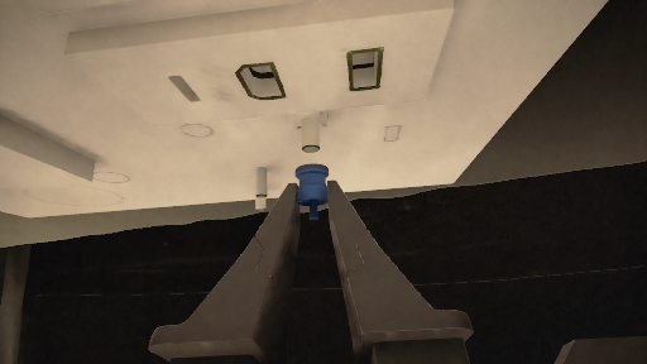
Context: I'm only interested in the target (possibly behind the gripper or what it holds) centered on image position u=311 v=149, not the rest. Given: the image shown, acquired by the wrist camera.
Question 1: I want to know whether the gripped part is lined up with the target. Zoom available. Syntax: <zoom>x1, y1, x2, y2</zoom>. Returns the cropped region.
<zoom>240, 110, 370, 240</zoom>
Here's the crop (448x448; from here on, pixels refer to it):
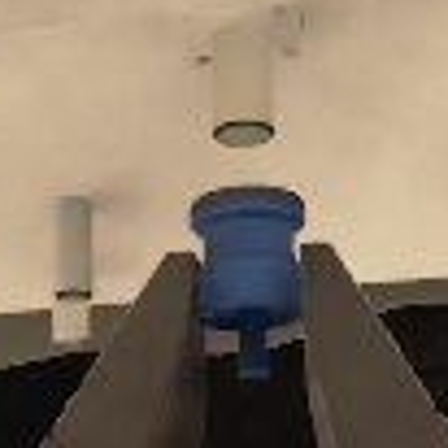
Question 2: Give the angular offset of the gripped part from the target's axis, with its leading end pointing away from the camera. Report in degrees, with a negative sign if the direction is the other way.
1
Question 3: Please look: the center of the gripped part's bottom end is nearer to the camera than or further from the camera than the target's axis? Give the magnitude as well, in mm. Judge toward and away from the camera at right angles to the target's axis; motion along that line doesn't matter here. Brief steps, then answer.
Leading end at (246, 202), target at (244, 136)
Gap along the axis ≈ 12.2 mm
Pushed straight on, it lands at (242, 114)
Its miss has a component of 21.7 px nearer to the camera
Scale that way ≈ 2.98 px/mm
Offset = 21.7 / 2.98 = 7.3 mm
Answer: 7.3 mm nearer
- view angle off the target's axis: 67°
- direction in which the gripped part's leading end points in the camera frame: [-0.05, -0.95, 0.31]
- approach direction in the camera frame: [-0.05, -0.95, 0.30]
